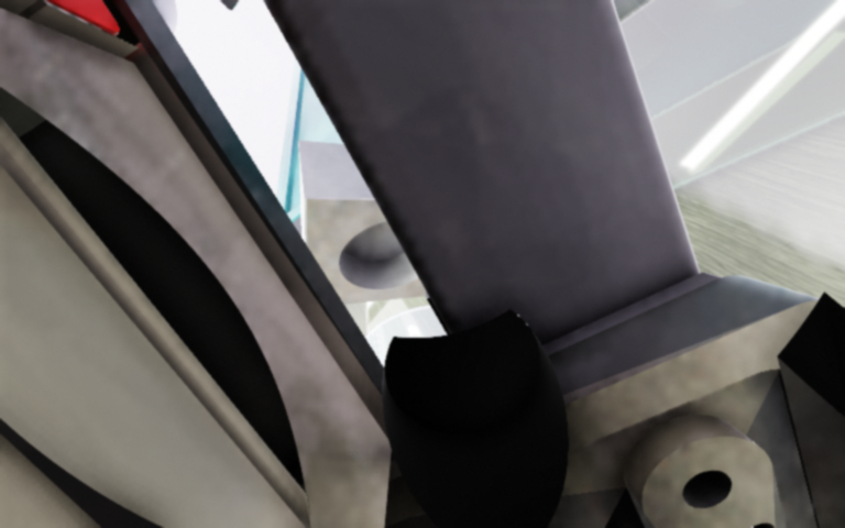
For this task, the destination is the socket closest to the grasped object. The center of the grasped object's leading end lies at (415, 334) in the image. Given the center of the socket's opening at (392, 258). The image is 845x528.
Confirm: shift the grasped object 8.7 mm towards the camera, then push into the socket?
Yes. It's already straight, so go ahead.
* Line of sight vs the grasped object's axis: 65°
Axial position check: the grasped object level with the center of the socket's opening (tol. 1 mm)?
No
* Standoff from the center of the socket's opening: 30.0 mm
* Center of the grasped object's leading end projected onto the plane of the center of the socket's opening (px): (395, 270)
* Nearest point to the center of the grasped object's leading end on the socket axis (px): (412, 324)
